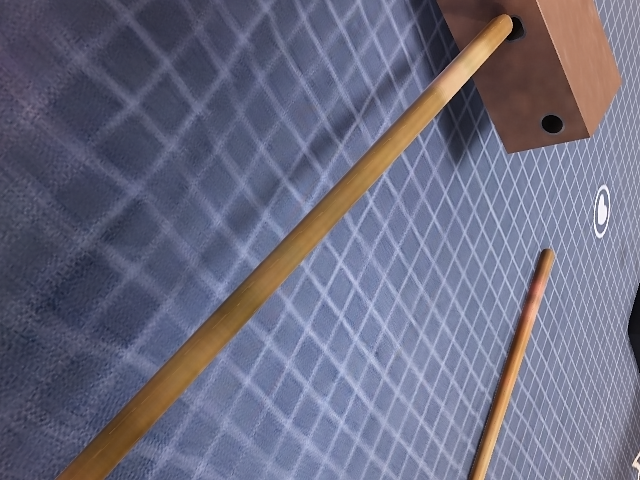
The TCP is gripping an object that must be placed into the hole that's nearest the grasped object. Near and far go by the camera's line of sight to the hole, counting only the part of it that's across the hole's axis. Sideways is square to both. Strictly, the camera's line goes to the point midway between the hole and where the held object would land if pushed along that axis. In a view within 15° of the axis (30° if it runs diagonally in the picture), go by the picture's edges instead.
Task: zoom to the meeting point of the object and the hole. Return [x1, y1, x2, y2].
[450, 0, 550, 100]
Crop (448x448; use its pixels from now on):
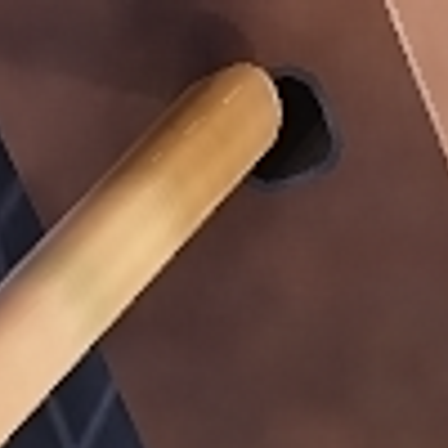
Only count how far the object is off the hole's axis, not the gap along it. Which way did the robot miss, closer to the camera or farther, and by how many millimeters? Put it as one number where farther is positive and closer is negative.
-3.0 mm
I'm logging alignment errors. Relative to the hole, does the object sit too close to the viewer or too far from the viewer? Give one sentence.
It sits too close to the viewer.
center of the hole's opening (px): [277, 129]
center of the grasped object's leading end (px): [246, 98]
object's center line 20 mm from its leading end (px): [141, 211]
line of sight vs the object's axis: 31 degrees
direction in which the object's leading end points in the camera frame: [0.56, -0.62, 0.55]
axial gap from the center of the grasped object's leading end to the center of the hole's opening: 4.6 mm
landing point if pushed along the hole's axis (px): [268, 73]
